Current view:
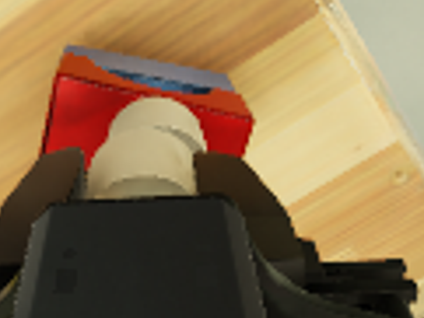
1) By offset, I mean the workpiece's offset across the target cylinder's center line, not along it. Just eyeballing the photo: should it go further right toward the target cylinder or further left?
It should go further right.

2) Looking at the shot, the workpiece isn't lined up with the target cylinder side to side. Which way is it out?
Left

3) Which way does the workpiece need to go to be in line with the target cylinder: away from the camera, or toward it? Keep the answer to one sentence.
It needs to go away from the camera.
